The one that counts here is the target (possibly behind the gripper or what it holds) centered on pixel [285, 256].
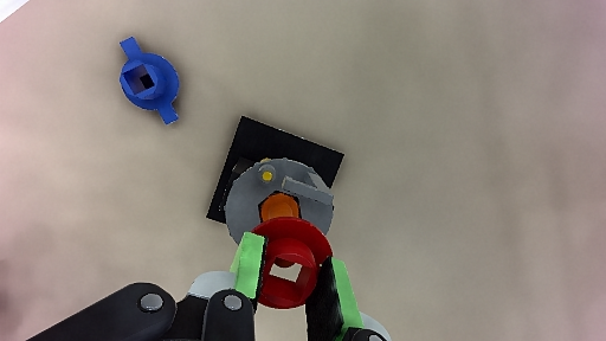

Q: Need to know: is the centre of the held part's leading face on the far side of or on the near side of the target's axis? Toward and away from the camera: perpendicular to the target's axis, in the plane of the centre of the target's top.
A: far side

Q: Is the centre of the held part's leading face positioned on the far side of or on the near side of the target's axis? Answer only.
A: far side
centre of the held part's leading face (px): (285, 261)
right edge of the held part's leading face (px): (331, 254)
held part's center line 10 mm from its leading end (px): (286, 272)
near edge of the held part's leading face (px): (280, 216)
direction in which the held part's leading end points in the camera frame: [-0.11, -0.18, 0.98]
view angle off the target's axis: 26°
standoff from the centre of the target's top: 0 mm
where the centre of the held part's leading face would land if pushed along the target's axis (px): (285, 260)
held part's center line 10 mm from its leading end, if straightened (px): (286, 272)
